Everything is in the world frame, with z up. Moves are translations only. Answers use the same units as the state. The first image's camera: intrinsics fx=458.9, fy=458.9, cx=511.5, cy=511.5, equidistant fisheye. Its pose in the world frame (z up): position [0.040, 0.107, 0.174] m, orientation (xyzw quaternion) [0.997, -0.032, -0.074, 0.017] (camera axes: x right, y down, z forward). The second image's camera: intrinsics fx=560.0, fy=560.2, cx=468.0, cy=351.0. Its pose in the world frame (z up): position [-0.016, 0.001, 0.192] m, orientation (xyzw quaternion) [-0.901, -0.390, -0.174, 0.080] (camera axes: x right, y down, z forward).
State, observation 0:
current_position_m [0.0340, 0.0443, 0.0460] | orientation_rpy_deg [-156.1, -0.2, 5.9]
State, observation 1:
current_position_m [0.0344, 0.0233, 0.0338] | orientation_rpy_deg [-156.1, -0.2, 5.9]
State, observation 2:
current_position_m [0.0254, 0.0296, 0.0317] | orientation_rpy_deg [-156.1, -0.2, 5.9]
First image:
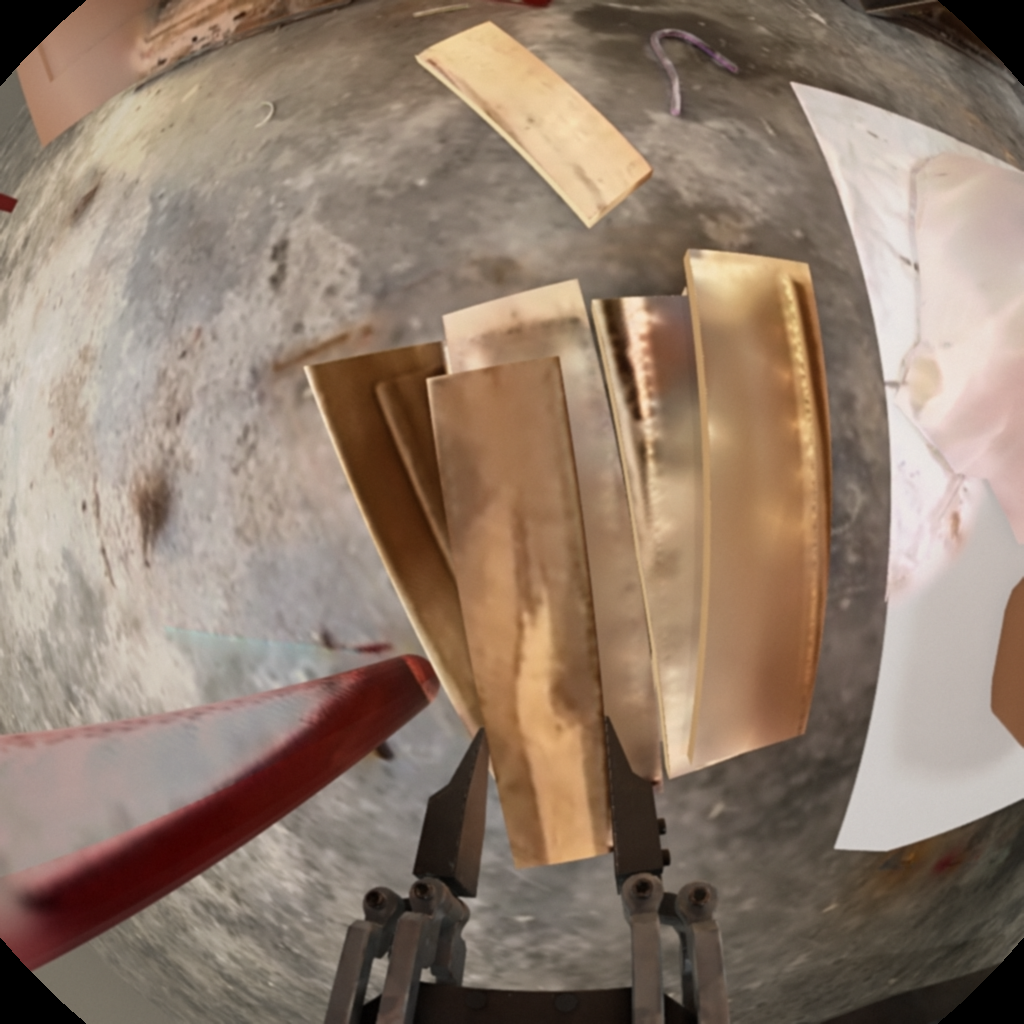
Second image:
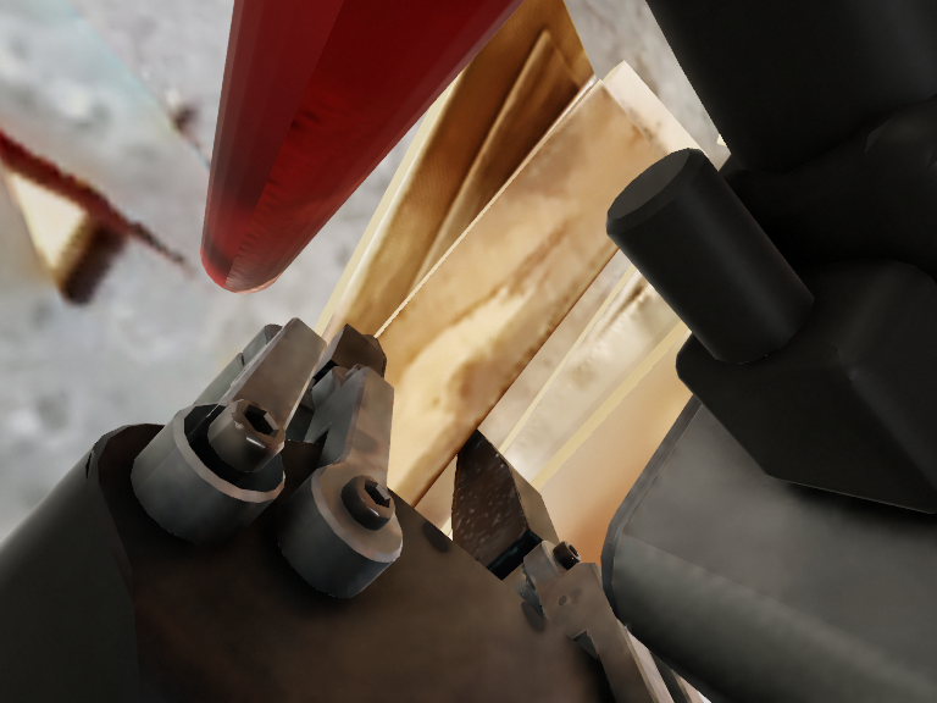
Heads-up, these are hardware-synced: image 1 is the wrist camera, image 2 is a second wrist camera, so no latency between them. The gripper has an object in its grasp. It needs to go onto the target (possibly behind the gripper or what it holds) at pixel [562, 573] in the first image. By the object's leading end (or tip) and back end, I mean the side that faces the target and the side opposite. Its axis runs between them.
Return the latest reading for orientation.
[-156.1, -0.2, 5.9]

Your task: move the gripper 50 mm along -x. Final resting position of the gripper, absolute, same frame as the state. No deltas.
[-0.0246, 0.0296, 0.0317]

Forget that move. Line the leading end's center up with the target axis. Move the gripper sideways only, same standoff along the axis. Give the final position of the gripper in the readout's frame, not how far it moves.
[0.0336, 0.0521, 0.0317]
